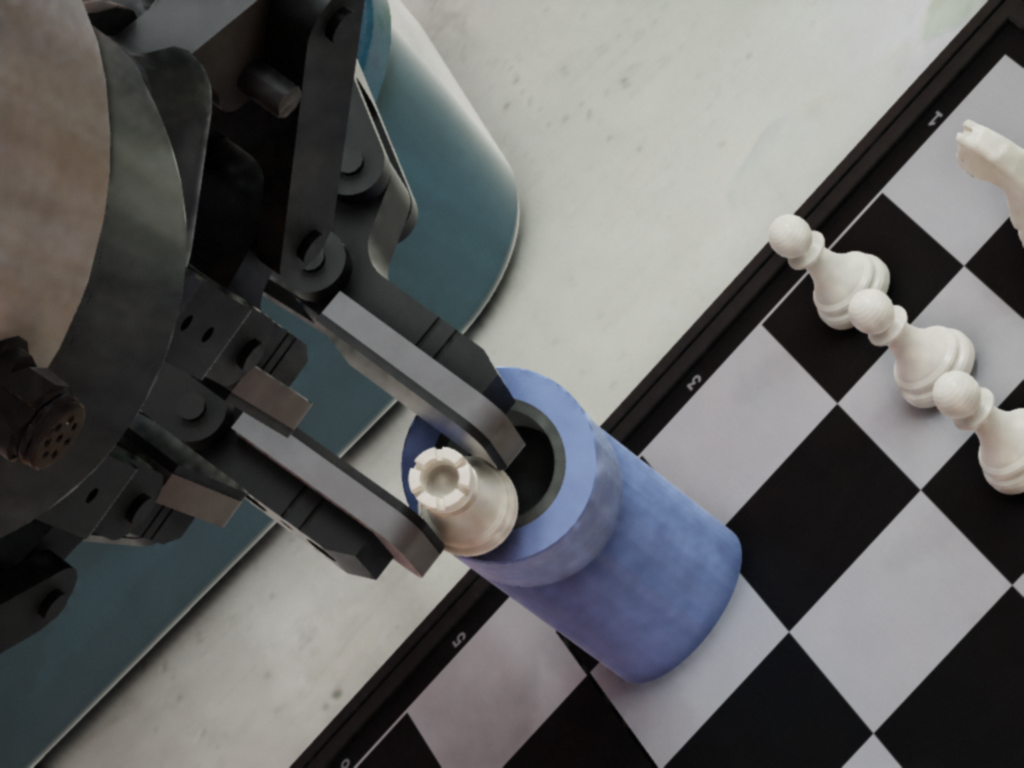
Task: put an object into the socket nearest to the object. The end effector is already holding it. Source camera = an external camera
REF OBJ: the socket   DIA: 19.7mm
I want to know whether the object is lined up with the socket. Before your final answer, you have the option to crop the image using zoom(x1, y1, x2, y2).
zoom(360, 220, 770, 630)
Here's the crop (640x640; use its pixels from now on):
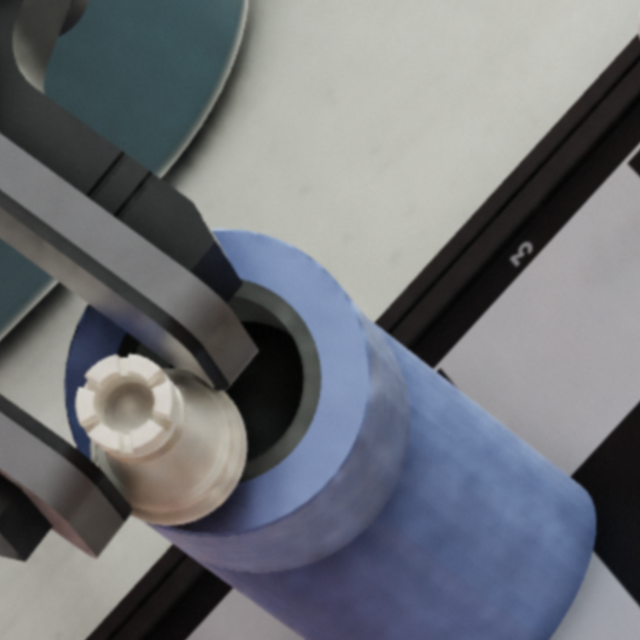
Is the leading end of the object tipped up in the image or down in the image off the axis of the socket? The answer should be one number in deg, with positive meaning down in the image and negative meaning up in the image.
1
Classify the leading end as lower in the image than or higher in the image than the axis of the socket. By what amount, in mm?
Lower, 9 mm
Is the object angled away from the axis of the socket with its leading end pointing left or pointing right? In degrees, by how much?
Left, 1°
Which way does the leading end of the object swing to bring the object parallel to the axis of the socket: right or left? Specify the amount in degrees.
Right, 1°
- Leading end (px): (171, 449)
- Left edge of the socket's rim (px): (130, 383)
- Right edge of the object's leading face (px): (248, 447)
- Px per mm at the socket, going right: 8.8
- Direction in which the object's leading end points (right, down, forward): [0.16, 0.21, 0.96]
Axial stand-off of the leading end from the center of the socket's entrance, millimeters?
Can't tell exactly when looking along the axis: probably 0 to 35 mm. A side view would settle it.
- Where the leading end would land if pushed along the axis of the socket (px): (180, 457)
